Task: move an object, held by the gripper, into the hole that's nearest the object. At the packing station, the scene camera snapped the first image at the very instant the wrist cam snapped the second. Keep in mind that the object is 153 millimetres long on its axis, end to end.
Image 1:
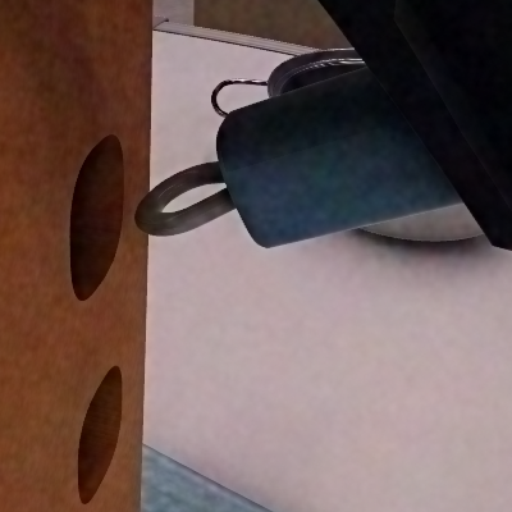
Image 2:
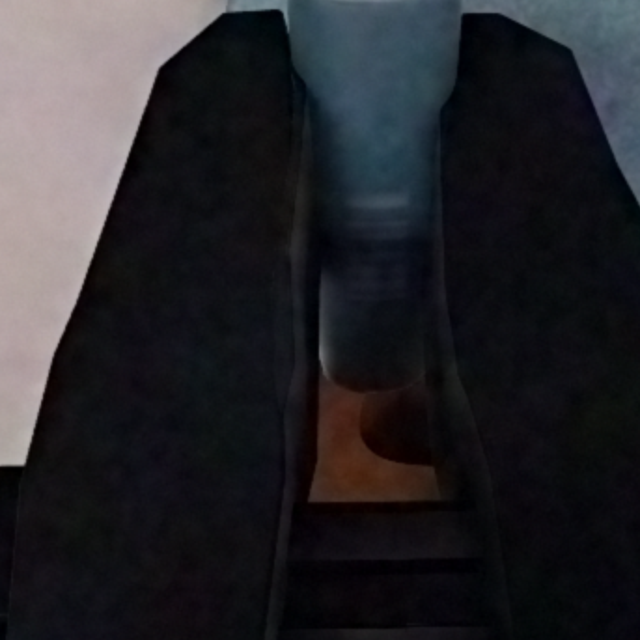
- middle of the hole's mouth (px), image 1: (98, 217)
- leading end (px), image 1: (138, 211)
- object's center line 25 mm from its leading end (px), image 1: (359, 150)
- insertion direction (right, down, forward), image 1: [-0.94, -0.19, 0.28]
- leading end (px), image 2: (374, 389)
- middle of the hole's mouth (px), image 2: (423, 417)
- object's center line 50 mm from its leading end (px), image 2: (373, 117)
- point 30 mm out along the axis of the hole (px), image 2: (429, 197)
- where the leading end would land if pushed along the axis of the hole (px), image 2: (374, 404)
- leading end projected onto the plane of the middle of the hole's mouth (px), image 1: (118, 208)
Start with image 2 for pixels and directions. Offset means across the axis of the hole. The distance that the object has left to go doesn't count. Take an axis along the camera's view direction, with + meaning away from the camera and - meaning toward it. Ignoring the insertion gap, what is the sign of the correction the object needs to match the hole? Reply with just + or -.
-
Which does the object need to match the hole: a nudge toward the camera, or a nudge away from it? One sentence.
It needs a nudge toward the camera.
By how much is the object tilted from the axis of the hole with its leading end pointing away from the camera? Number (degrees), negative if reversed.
26
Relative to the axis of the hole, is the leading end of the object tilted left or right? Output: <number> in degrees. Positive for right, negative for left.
0
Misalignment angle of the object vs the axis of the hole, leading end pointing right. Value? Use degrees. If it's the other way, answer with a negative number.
0
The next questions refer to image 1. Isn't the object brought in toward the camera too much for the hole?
No
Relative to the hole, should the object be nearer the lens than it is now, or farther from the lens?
Nearer
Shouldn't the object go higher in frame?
No
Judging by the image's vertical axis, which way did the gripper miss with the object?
Up
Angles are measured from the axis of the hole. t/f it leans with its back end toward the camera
true
